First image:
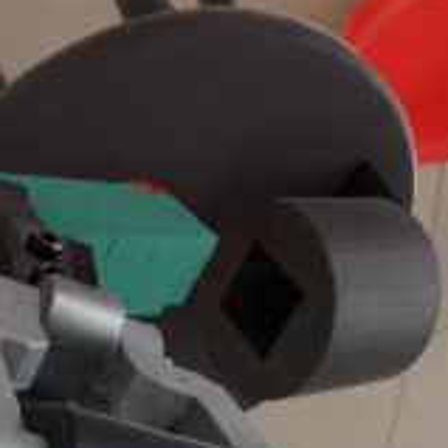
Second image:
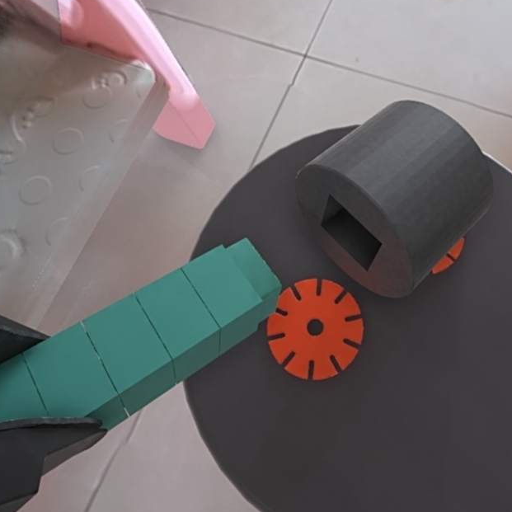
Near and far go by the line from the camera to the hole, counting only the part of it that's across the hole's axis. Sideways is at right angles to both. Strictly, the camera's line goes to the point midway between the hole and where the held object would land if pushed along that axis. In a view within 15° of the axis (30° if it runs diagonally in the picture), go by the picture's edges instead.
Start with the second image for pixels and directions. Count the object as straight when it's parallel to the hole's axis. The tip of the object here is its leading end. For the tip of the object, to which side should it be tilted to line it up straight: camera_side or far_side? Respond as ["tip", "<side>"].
["tip", "camera_side"]
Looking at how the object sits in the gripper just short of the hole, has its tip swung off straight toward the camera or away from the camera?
Its tip has swung 5° away from the camera.
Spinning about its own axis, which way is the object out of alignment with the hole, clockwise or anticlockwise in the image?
It's out anticlockwise.
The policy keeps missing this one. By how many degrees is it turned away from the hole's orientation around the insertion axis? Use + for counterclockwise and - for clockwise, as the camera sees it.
3°
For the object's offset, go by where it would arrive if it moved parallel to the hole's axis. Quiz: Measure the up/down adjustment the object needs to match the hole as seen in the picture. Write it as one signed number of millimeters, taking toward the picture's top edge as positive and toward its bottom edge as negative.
-7.7 mm
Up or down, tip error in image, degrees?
Down 8°
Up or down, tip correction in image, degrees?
Up 8°
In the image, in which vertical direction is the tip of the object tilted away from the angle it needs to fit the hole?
Down
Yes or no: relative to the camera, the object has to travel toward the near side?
Yes
